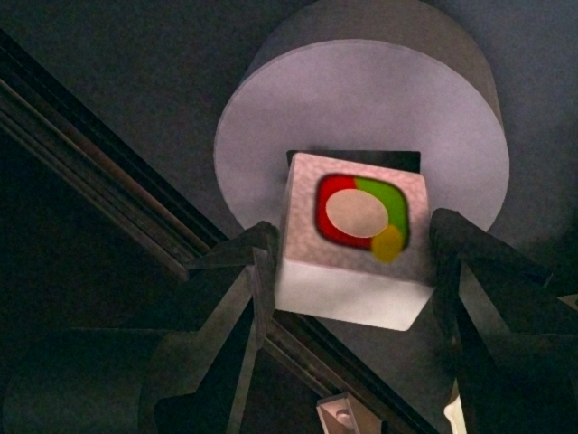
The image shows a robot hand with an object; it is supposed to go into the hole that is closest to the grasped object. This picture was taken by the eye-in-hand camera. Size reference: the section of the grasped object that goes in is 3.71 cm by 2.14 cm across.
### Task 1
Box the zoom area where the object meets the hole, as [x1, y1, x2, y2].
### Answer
[190, 40, 490, 340]
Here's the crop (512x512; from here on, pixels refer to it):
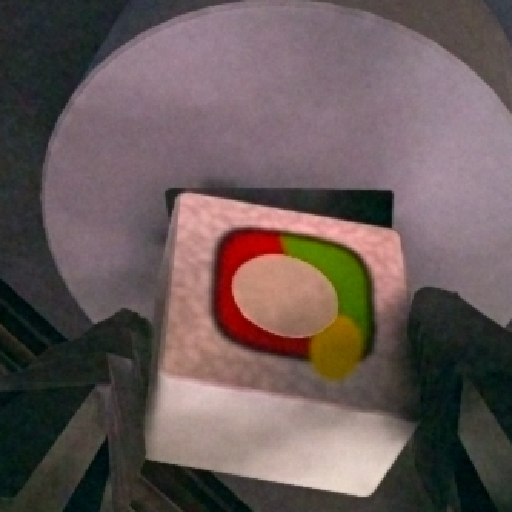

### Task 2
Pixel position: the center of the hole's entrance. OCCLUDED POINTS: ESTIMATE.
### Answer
(278, 243)

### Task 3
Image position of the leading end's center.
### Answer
(275, 251)

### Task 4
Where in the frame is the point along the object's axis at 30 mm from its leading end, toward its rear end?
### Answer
(271, 399)

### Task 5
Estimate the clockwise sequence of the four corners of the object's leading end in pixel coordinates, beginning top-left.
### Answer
(178, 187), (402, 227), (362, 309), (159, 273)

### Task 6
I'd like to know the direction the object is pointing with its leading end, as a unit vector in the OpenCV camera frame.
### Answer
[0.09, -0.75, 0.65]

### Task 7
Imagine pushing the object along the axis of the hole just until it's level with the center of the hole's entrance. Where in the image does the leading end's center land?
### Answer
(279, 232)

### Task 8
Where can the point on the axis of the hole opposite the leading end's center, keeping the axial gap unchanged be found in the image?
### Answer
(274, 263)

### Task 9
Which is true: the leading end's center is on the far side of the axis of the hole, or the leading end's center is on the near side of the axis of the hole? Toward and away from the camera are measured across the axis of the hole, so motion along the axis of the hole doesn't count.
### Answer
Near side

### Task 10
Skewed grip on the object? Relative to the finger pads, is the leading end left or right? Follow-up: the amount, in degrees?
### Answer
0°

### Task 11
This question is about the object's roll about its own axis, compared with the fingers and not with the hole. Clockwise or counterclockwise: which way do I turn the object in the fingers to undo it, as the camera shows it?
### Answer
counterclockwise

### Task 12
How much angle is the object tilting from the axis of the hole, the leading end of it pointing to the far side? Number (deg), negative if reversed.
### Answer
-8

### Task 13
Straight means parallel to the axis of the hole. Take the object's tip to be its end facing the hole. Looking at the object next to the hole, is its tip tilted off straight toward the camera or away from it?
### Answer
Its tip is tilted off toward the camera.

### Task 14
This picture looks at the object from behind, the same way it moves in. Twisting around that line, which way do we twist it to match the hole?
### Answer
Counterclockwise.

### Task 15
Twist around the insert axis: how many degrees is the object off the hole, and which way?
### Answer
17°, clockwise

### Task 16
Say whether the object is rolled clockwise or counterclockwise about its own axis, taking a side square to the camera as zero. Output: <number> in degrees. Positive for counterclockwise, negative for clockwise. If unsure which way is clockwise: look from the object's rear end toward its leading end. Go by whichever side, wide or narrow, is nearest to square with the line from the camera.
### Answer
-13

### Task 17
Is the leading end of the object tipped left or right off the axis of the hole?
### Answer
Left
